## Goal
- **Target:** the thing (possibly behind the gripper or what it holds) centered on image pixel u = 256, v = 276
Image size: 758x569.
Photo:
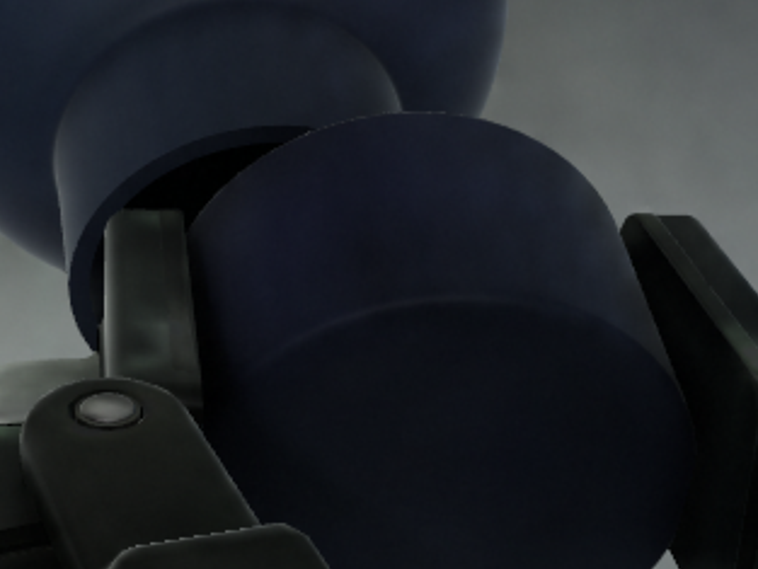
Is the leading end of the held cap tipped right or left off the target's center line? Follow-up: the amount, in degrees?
Right, 3.4°
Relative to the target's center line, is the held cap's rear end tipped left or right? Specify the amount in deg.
Left, 3.4°
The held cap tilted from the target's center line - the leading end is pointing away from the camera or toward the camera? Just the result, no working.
Away
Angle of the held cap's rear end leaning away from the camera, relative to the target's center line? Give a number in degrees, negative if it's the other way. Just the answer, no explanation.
-5.1
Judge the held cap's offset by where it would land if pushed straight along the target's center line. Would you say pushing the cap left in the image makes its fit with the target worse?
No
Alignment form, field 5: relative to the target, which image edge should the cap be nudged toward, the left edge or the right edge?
Left edge
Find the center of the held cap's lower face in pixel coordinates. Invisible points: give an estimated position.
x=392, y=297
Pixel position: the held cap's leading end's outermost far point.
x=429, y=459
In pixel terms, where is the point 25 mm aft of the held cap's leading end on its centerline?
x=433, y=489
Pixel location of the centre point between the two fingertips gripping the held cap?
x=389, y=299
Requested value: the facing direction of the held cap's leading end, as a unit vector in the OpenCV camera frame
[0.00, -0.56, 0.83]
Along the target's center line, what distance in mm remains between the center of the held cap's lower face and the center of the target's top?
7 mm
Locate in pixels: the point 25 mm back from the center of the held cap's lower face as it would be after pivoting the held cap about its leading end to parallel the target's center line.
x=455, y=503
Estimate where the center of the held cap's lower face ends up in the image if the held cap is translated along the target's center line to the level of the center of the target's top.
x=378, y=248
